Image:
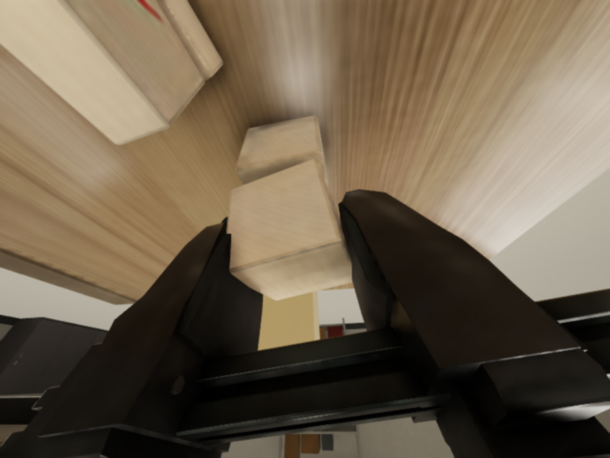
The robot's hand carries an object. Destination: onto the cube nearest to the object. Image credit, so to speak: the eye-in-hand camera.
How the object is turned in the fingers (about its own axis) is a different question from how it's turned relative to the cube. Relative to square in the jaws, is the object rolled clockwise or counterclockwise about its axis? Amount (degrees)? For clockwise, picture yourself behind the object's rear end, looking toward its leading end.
9 degrees counterclockwise
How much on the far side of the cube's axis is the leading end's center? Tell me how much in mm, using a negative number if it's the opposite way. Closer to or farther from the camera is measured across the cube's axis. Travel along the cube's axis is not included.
-0.1
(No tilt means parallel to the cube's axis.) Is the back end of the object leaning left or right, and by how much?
Right, 6°
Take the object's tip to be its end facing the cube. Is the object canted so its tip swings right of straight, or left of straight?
Left
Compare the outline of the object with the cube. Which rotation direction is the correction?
Clockwise
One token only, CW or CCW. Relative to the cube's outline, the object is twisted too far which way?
CCW
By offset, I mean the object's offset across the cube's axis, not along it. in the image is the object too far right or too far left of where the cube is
too far right
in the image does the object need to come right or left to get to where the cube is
left
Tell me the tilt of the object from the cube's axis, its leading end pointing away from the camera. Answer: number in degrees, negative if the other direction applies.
-1
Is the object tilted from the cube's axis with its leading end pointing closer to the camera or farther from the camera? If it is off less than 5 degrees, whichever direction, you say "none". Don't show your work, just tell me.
none
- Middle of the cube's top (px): (288, 193)
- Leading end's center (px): (290, 202)
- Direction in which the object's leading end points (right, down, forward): [-0.13, -0.80, 0.58]
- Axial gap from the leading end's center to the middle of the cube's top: 5.4 mm
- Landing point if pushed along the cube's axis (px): (290, 193)
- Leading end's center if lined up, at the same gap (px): (287, 203)
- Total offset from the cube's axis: 0.9 mm
